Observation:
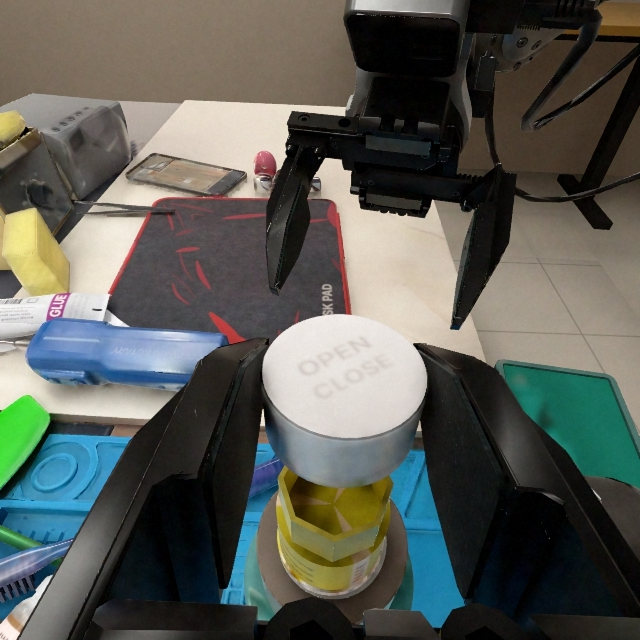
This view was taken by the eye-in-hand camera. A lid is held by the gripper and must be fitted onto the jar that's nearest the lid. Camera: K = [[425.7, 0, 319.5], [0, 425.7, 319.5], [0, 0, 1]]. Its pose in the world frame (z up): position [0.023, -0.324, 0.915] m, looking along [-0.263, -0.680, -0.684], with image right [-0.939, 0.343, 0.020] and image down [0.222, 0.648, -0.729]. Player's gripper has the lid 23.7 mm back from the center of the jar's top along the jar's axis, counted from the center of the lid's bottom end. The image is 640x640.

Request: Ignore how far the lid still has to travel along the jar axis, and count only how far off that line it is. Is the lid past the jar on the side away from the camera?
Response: Yes

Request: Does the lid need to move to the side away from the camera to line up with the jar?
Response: No
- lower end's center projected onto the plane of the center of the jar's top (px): [335, 467]

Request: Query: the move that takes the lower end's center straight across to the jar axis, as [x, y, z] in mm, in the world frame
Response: [1.3, 3.4, 0.0]

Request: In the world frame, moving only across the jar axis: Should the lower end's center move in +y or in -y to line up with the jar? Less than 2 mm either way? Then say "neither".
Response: +y
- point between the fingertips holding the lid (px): [340, 348]

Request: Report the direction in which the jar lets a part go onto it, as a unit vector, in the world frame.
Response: [0.00, 0.00, -1.00]
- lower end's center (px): [339, 417]
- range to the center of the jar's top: 12.0 cm
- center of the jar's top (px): [335, 480]
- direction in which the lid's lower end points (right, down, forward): [-0.02, 0.75, 0.66]

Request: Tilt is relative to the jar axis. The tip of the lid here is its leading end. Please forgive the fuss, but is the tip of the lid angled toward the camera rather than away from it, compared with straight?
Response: Yes

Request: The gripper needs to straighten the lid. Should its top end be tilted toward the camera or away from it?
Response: toward
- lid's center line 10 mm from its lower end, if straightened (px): [342, 390]
